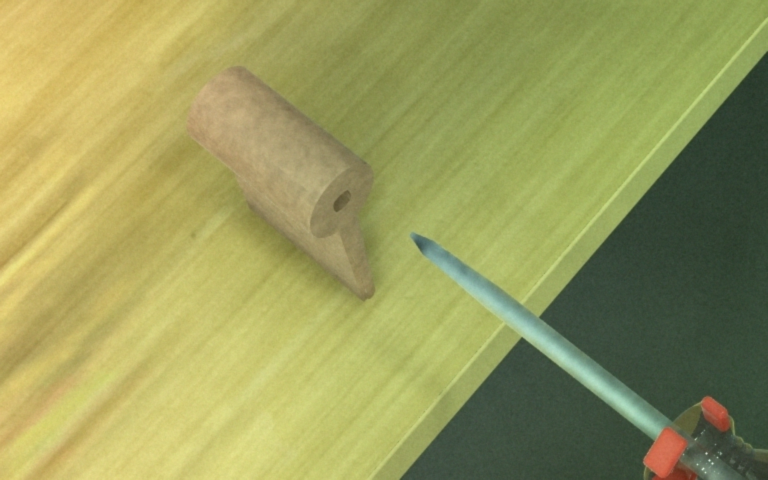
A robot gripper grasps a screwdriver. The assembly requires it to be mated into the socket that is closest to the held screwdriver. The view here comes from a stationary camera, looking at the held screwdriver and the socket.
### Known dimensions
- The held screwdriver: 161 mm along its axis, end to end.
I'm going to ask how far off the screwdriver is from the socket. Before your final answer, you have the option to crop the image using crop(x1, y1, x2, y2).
crop(300, 120, 520, 340)
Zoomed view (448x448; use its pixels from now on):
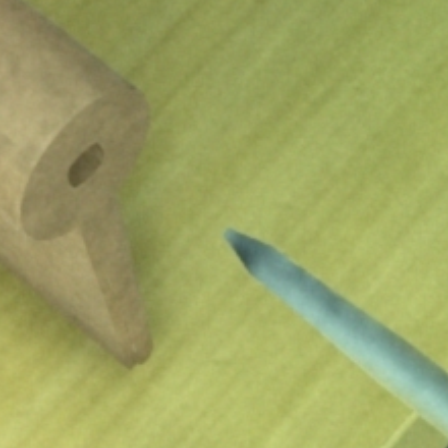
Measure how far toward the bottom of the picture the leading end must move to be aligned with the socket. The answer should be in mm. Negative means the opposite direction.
4.1
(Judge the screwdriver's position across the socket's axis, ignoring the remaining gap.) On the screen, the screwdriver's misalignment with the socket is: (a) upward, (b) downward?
(a) upward
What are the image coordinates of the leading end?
[227, 232]
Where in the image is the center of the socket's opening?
[85, 165]
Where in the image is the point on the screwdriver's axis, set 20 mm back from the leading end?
[354, 332]
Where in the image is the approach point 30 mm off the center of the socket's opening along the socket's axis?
[271, 313]
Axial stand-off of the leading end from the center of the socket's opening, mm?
18.9 mm
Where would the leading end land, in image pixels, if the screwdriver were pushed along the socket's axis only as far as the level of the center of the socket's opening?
[111, 140]
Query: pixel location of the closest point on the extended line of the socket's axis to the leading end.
[201, 257]
